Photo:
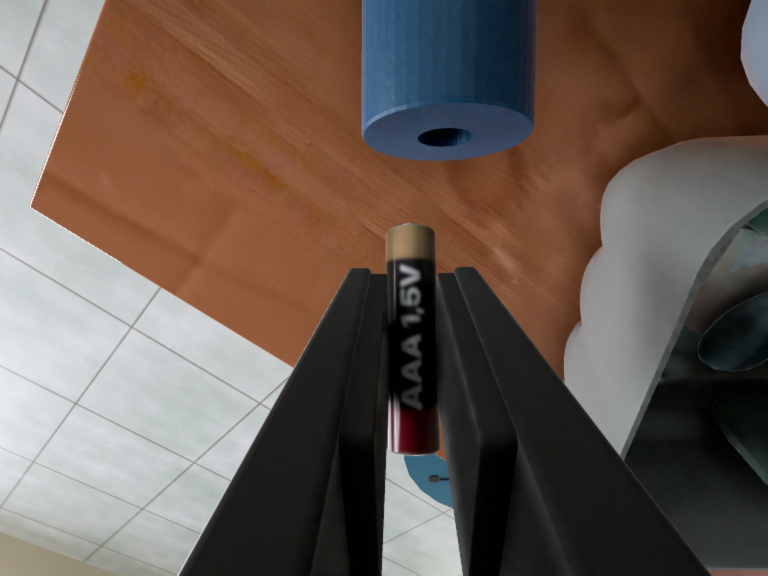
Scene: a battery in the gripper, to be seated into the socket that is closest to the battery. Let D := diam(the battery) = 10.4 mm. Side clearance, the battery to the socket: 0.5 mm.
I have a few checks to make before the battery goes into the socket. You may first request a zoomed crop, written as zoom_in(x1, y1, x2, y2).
zoom_in(230, 0, 630, 400)
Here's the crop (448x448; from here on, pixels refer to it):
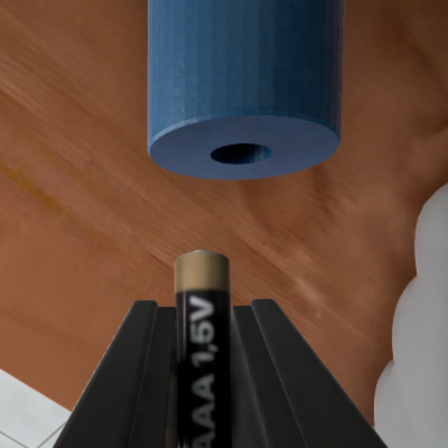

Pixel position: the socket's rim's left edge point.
(210, 155)

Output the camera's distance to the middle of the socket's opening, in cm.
8.5 cm

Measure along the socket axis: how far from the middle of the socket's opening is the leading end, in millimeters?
18.2 mm

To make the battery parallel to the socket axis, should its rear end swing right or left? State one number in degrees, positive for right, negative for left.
-1.8

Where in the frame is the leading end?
(201, 252)

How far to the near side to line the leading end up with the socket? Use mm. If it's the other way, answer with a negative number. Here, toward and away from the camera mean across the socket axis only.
-0.9

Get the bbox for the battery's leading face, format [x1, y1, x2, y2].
[176, 243, 227, 260]

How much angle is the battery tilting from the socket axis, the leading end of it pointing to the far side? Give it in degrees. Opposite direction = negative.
+13.0

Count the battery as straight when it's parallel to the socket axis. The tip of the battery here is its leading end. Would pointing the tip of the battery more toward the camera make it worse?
No

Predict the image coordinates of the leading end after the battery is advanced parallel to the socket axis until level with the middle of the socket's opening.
(202, 154)

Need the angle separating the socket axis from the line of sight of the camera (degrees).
71.9°

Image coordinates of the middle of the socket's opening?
(240, 154)

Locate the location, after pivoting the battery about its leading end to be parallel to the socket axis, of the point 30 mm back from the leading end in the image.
(200, 410)

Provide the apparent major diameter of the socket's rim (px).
62 px

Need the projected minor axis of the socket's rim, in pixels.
20 px

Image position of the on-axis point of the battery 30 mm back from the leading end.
(203, 416)

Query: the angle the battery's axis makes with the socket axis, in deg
13.1°
